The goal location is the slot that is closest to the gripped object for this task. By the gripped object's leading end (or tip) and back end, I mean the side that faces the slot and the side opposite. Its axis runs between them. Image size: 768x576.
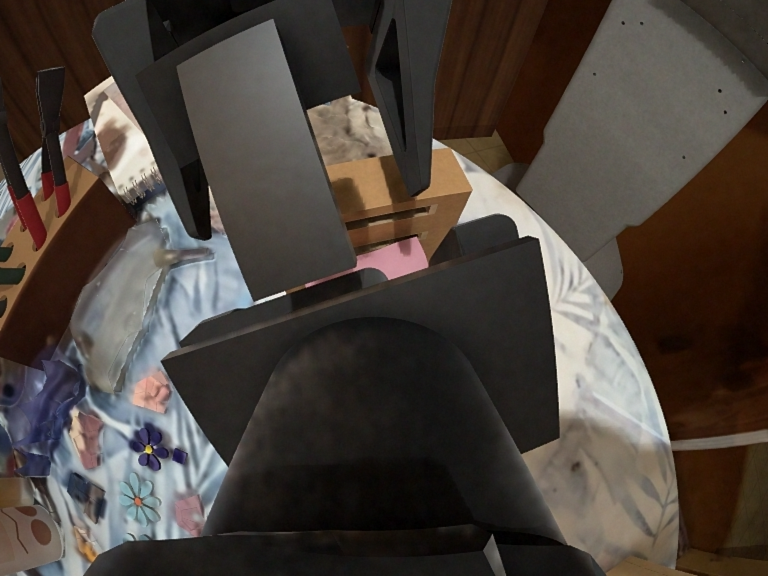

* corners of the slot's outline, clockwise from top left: (295, 260), (422, 232), (419, 239), (298, 267)
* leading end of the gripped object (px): (359, 255)
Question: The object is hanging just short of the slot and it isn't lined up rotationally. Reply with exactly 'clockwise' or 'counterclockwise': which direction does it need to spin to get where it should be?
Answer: clockwise
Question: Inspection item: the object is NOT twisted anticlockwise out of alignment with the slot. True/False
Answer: False
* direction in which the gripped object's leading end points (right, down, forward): [-0.27, -0.90, 0.34]
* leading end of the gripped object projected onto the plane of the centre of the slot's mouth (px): (357, 248)
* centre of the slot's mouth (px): (360, 249)
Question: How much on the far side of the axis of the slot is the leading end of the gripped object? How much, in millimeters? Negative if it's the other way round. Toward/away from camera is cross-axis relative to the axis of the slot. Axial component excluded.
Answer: -2
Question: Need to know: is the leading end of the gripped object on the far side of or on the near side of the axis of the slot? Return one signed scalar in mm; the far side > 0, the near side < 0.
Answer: -2
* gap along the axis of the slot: 5 mm
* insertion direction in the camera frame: [-0.28, -0.90, 0.34]
